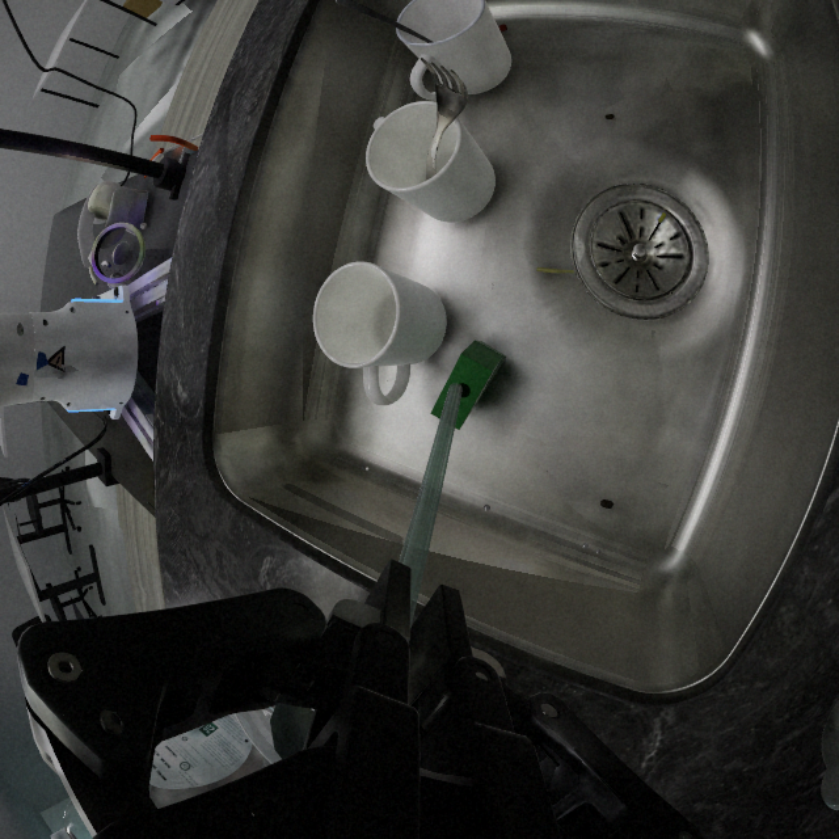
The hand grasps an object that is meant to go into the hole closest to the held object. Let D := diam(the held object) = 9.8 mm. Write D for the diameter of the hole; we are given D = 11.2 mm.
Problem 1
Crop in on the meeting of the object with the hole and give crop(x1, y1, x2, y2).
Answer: crop(380, 310, 520, 450)
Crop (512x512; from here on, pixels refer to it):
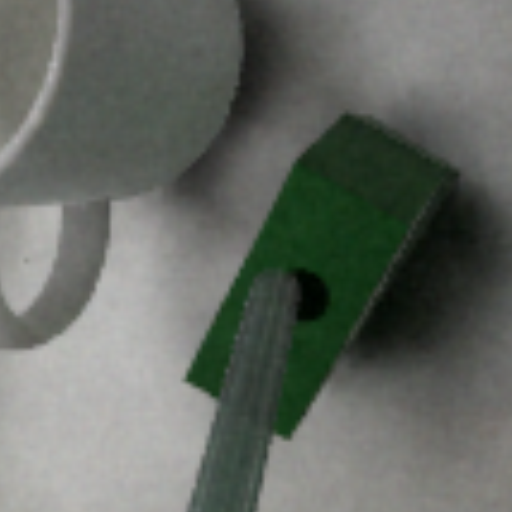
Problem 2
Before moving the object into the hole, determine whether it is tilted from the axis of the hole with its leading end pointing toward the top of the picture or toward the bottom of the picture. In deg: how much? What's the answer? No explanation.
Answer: up, 2°
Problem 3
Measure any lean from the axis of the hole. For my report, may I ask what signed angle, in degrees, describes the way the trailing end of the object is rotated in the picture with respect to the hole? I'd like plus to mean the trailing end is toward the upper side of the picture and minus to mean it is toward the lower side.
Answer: -2°
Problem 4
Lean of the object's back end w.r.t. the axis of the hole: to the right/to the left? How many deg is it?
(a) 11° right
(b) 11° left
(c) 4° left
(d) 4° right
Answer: a
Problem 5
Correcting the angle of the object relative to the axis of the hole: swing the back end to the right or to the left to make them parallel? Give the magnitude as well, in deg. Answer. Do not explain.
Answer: left, 11°
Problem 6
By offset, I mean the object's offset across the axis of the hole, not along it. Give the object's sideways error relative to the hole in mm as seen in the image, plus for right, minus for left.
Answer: -4.3 mm
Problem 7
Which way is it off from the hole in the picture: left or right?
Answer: Left
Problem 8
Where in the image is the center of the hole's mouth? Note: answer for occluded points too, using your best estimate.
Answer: (301, 296)
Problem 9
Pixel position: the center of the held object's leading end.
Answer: (275, 292)
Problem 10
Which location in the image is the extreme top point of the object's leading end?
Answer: (276, 268)
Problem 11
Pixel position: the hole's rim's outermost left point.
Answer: (274, 292)
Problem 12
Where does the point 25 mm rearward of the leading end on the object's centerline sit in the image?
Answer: (262, 343)
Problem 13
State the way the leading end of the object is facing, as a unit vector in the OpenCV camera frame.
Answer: [0.17, -0.44, 0.88]
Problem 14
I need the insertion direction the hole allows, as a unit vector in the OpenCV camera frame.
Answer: [0.35, -0.39, 0.85]
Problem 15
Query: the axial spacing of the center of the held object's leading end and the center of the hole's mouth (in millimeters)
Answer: 4.4 mm
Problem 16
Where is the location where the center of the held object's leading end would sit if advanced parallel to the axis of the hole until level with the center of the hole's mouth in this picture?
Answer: (281, 284)
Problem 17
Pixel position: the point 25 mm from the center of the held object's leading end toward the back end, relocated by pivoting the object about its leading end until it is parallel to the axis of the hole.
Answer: (237, 337)
